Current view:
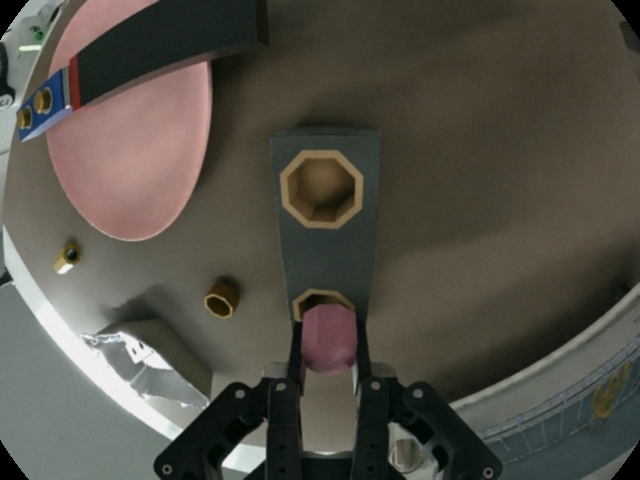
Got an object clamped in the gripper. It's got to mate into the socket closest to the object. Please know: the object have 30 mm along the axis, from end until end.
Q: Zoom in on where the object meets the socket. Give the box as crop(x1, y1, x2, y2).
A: crop(270, 220, 420, 370)
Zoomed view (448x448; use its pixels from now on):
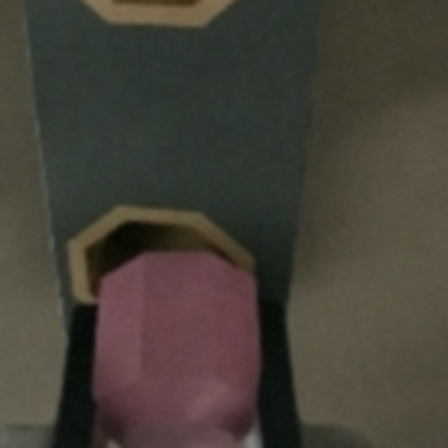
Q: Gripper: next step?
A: Tilt the object's tail end 8 degrees to the left and 9 degrees toward the viewer, pivoting on its leading end. Move the object 4 mm to the left and 3 mm away from the viewer. Then guide it straight in.
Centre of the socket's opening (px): (160, 279)
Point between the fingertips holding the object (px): (177, 336)
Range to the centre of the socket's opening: 15.3 cm
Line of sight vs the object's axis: 57 degrees
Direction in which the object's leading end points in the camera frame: [0.03, -0.64, 0.77]
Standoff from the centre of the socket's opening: 6 mm
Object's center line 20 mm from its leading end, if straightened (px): (163, 379)
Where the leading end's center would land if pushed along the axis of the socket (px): (181, 273)
